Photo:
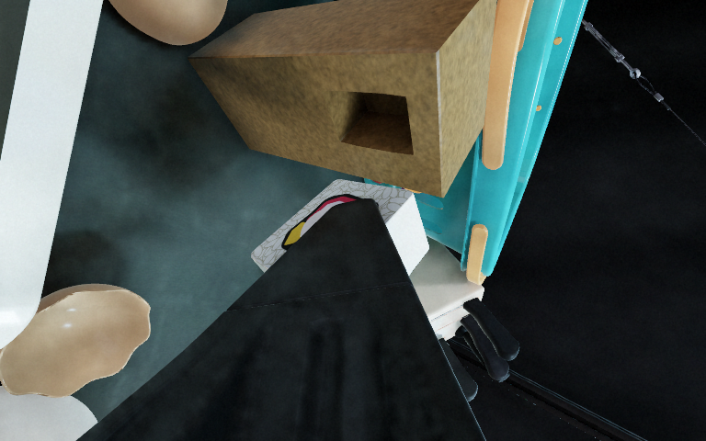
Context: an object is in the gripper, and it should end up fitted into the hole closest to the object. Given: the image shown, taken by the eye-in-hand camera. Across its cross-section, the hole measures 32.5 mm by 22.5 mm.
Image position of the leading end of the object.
(381, 210)
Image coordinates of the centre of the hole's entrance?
(367, 123)
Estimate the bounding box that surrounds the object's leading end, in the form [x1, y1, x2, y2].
[336, 178, 432, 246]
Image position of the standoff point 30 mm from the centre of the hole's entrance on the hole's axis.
(317, 182)
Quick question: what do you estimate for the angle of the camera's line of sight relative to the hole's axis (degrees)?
49
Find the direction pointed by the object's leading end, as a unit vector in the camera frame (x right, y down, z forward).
[0.64, -0.64, 0.43]
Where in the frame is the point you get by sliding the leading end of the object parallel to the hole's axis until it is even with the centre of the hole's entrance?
(416, 157)
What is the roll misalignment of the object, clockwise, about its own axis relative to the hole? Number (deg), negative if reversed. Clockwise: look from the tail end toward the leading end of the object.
-13
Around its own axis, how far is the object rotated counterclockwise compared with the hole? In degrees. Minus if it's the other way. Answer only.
13
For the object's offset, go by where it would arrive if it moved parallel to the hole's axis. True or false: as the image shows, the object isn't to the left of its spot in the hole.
True
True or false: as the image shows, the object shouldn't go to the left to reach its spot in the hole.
False
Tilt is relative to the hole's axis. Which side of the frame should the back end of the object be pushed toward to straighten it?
Right
